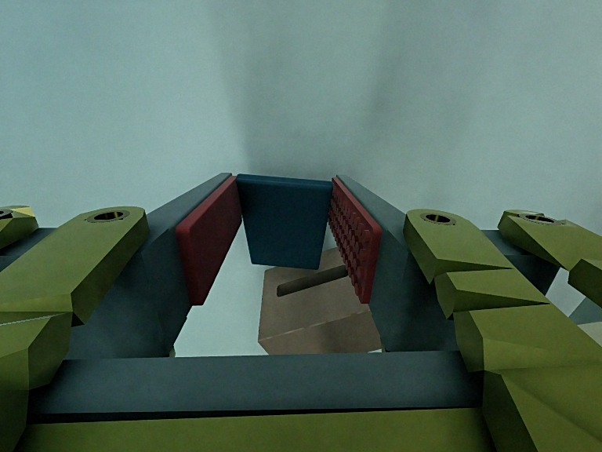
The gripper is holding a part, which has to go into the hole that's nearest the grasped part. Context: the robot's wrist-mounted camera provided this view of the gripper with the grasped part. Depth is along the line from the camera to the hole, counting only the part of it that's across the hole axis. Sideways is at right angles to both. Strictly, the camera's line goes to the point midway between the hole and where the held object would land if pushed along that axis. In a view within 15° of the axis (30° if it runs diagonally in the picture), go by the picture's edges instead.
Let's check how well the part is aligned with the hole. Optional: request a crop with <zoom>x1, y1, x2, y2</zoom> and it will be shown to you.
<zoom>120, 120, 360, 360</zoom>
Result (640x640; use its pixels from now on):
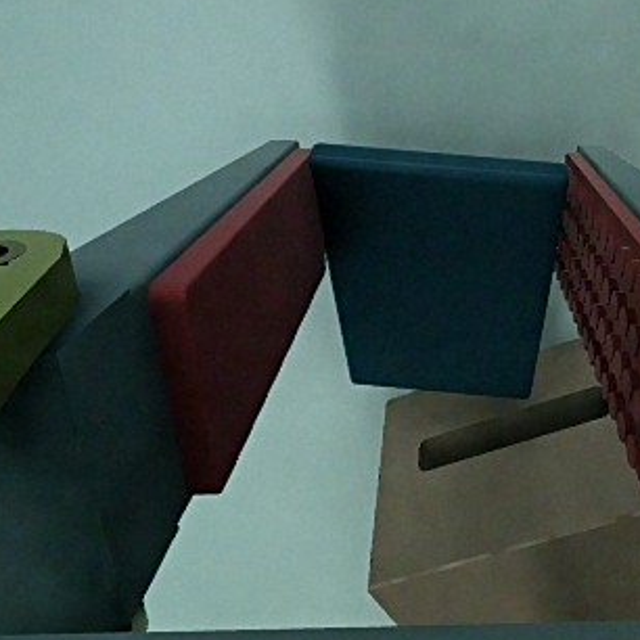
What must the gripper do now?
Swing the part's tail end 16° to the left and 22° away from the viewer, pivoting on its leading end. Turn it 10° anticlockwise, as seen from its tail end. Shift the part 0.009 m to the right and 0.010 m toward the viewer. Then push it straight in.
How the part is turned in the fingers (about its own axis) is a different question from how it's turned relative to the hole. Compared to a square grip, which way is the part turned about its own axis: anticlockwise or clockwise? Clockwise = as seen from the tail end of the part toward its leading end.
clockwise
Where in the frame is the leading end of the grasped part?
[441, 384]
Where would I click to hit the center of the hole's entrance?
[510, 428]
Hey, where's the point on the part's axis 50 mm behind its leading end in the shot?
[439, 218]
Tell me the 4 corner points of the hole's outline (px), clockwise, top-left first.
[419, 440], [602, 383], [612, 414], [418, 473]
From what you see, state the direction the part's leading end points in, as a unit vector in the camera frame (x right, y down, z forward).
[-0.04, 0.67, 0.74]
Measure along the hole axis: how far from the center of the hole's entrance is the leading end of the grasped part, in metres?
0.013 m
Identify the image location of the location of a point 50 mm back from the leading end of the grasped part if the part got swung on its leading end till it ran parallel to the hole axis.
[334, 196]
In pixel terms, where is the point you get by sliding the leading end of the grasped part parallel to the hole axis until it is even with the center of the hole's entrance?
[462, 422]
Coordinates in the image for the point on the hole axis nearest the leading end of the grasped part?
[490, 389]
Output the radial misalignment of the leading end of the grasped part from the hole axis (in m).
0.013 m
